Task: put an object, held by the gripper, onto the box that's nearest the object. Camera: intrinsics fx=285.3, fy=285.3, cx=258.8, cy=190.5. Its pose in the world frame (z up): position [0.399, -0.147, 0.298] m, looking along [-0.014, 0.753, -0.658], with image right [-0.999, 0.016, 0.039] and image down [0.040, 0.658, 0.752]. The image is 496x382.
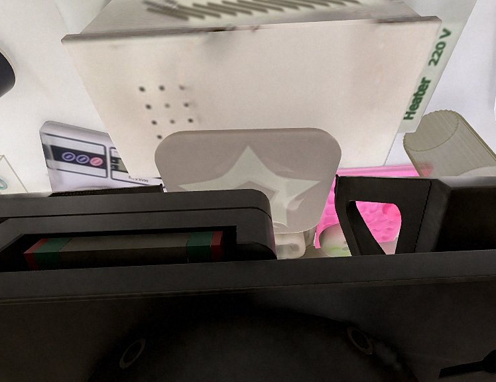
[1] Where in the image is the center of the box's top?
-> [255, 116]
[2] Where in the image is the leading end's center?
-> [249, 186]
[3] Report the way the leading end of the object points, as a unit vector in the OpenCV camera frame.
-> [-0.04, -0.80, 0.60]
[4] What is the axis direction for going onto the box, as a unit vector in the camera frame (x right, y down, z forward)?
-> [-0.04, -0.75, 0.66]
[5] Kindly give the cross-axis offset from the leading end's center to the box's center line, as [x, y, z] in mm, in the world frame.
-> [-4.1, -20.5, 0.0]
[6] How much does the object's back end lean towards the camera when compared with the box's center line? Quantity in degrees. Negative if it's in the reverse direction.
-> -4
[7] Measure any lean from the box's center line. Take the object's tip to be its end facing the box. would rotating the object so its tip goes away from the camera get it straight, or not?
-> yes
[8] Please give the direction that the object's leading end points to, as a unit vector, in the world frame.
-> [0.00, -0.07, -1.00]
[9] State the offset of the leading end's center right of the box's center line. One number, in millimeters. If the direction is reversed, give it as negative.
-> -4.0
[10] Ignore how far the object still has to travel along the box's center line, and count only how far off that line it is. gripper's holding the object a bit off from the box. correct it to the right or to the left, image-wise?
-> to the right
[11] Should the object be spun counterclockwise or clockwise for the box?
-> Counterclockwise
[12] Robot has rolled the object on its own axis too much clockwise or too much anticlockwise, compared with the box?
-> clockwise
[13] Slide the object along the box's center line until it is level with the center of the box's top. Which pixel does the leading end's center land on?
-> [249, 147]
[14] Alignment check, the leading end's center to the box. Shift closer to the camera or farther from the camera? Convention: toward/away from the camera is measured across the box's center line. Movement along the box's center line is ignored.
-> closer
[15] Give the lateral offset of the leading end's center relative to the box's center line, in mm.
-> 20.9
